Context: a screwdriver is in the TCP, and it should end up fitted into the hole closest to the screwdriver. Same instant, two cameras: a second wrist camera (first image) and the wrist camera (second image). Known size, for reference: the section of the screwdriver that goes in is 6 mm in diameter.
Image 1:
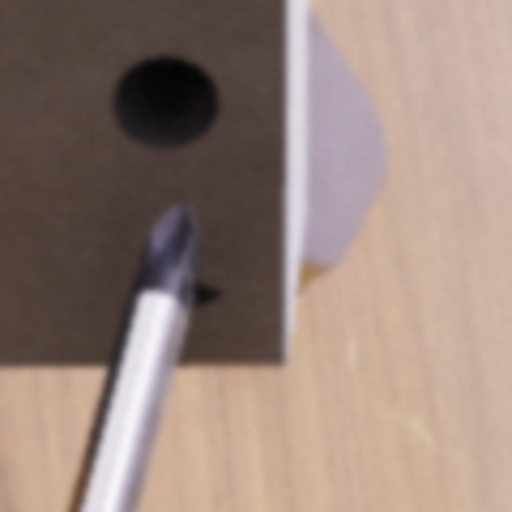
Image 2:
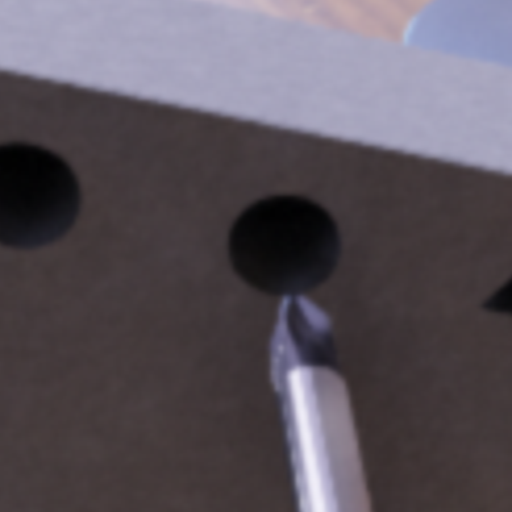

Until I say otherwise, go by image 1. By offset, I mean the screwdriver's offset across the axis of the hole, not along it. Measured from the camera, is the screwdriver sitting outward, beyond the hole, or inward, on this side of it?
Inward
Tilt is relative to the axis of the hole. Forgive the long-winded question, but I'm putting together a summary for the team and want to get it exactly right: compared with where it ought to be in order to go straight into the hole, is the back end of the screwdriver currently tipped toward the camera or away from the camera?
Away
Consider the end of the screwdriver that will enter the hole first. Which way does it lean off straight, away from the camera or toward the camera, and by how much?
Toward the camera, 5°
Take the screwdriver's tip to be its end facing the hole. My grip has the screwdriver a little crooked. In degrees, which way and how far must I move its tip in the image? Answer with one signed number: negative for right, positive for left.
4°
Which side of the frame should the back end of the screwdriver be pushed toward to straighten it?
Right
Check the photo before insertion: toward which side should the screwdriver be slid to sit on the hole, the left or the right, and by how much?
The left, 4 mm
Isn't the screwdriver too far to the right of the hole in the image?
Yes
